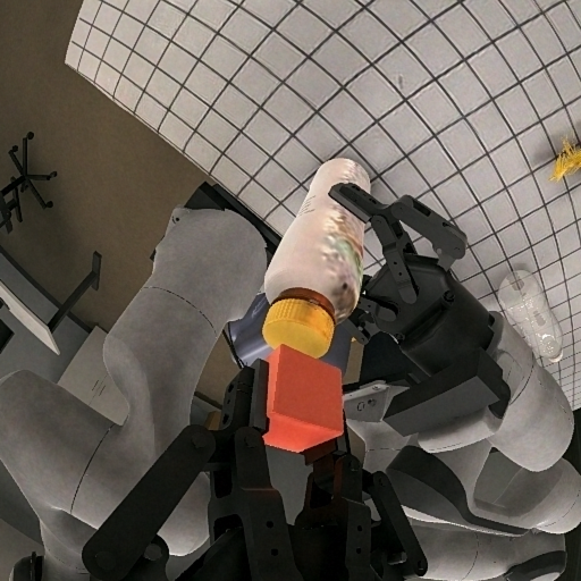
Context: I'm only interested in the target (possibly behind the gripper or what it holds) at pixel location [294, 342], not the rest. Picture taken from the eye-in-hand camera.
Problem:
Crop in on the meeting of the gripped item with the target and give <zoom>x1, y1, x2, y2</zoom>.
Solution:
<zoom>220, 280, 390, 450</zoom>
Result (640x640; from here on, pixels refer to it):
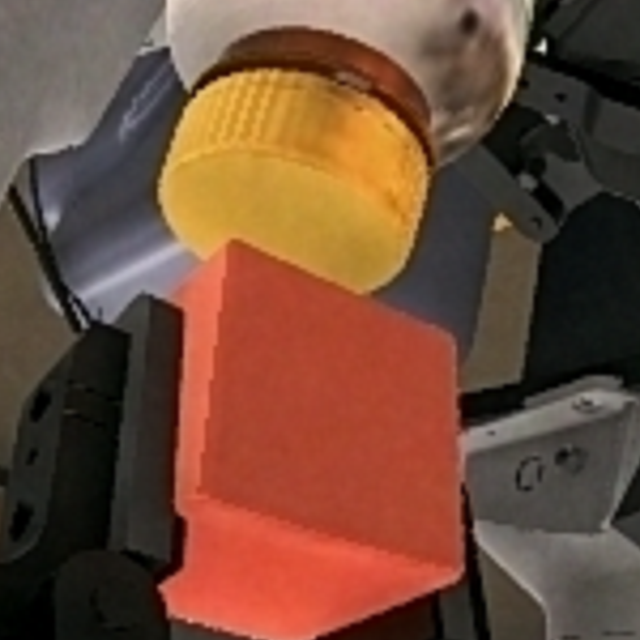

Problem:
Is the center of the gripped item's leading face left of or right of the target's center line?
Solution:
Right

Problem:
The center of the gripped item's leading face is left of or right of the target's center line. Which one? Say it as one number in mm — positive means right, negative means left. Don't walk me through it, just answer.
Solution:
4.2

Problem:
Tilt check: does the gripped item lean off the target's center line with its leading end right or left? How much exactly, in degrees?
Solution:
Left, 10 deg

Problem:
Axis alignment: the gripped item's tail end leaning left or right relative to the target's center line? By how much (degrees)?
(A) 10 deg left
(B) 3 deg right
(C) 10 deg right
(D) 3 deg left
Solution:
C

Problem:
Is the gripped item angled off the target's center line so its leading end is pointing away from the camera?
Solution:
Yes

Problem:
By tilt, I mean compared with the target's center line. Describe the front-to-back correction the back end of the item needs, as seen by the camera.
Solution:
Leaning away from the camera

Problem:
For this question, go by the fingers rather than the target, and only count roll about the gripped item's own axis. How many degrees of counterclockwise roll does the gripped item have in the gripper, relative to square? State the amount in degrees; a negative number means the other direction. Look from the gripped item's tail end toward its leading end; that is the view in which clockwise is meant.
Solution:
1

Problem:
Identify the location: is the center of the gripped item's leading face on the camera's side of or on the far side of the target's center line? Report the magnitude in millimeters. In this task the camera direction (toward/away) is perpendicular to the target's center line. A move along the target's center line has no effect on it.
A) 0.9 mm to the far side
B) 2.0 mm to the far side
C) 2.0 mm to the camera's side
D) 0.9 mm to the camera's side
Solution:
C
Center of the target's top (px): (278, 233)
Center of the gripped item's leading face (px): (273, 347)
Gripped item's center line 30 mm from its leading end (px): (257, 550)
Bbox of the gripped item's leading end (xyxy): [100, 230, 459, 435]
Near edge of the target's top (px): (299, 161)
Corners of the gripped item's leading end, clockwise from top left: (100, 355), (231, 230), (459, 332), (306, 435)
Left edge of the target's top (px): (156, 195)
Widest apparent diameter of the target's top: 255 px
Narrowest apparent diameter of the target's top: 135 px
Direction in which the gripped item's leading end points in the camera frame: [0.07, -0.64, 0.77]
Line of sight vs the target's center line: 58 deg
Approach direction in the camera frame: [0.27, -0.70, 0.67]
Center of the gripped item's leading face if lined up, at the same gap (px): (242, 344)
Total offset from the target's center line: 4.6 mm
